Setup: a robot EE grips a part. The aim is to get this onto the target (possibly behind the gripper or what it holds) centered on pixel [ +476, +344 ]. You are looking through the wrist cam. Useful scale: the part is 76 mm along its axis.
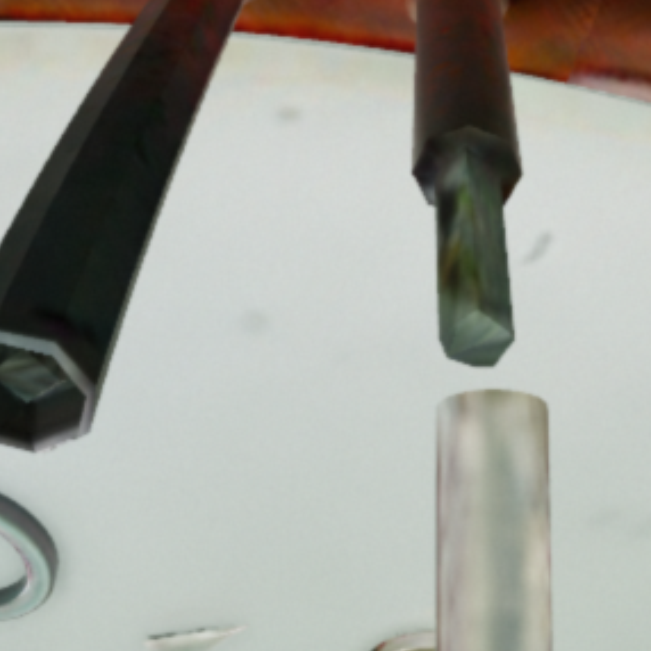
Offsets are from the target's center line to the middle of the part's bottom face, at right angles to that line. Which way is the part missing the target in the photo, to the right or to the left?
It's missing it to the right.

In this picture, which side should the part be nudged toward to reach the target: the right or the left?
It should be nudged toward the left.

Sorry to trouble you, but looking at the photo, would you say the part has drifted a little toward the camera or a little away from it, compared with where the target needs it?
away

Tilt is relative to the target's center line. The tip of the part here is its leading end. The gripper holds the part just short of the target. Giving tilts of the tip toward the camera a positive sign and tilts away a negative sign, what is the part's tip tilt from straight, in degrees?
+28°

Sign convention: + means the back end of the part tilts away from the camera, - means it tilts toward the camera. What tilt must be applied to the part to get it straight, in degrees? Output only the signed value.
-28

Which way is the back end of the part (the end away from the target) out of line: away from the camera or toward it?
Away from the camera
